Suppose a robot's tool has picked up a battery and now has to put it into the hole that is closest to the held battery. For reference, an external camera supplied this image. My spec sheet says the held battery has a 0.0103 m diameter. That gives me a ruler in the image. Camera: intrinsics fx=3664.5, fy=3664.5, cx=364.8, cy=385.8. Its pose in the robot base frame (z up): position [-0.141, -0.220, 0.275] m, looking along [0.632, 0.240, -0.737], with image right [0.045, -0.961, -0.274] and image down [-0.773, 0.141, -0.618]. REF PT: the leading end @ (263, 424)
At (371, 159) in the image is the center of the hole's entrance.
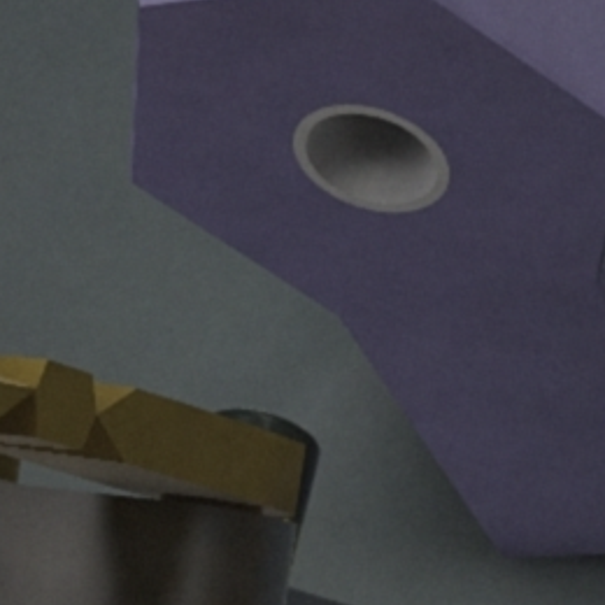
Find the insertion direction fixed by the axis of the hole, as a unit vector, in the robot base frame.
[0.97, -0.22, 0.00]

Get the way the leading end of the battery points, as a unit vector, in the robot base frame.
[0.96, -0.22, 0.17]

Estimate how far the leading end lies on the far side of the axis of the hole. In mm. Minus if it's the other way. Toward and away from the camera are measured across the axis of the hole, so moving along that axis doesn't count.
7.9

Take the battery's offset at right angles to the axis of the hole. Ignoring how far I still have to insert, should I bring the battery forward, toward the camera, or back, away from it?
I should bring it forward.

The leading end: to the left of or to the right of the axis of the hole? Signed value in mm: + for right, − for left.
-1.3

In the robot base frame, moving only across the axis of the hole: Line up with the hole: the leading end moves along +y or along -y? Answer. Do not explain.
-y

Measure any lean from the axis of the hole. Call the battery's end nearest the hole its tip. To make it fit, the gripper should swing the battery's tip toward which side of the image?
Right

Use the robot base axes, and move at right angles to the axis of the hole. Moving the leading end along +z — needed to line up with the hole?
yes

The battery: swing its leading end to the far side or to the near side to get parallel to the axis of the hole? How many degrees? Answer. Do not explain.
far side, 9 degrees

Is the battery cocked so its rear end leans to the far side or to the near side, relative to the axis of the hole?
far side
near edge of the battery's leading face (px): (273, 399)
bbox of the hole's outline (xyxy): [305, 113, 436, 204]
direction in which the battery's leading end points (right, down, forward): [0.21, -0.88, 0.43]
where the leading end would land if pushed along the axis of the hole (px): (339, 207)
